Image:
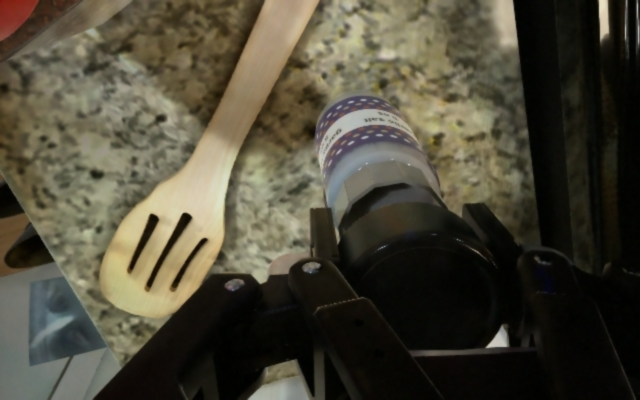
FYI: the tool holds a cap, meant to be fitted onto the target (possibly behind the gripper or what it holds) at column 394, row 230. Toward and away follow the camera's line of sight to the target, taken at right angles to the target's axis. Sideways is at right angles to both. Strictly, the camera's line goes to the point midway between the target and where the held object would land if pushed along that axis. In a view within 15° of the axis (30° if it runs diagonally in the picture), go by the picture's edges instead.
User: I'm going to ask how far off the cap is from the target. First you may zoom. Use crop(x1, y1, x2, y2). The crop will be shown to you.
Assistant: crop(280, 100, 580, 400)
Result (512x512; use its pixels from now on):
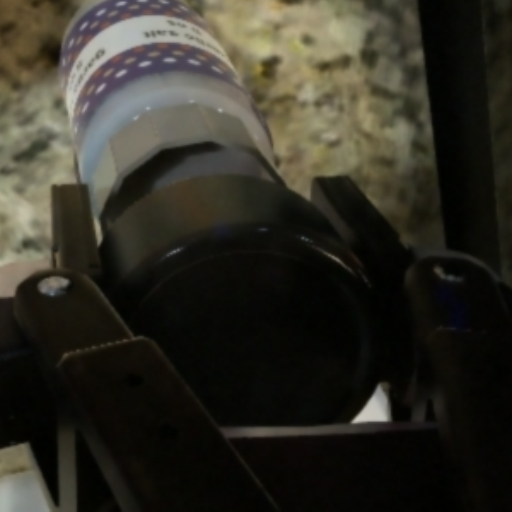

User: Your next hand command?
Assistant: Swing the cap's back end 3° farther from the camera, pivoting on its leading end. Shift the cap 0.6 mm right and 3.2 mm farther from the camera. Then guide it straight on.

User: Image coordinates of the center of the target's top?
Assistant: (194, 223)

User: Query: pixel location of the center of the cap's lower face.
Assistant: (215, 288)

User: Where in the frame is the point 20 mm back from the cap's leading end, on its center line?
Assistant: (240, 355)

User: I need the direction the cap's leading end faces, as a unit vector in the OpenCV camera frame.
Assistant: [-0.04, -0.39, 0.92]

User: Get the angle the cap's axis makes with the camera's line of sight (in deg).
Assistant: 33°

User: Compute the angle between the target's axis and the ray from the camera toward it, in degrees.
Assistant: 31°

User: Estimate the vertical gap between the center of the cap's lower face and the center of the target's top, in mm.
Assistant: 27.8 mm

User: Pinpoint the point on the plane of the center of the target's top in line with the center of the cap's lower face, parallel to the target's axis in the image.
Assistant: (187, 211)

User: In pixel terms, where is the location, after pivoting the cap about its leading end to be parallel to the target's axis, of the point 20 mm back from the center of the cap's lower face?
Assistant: (242, 361)
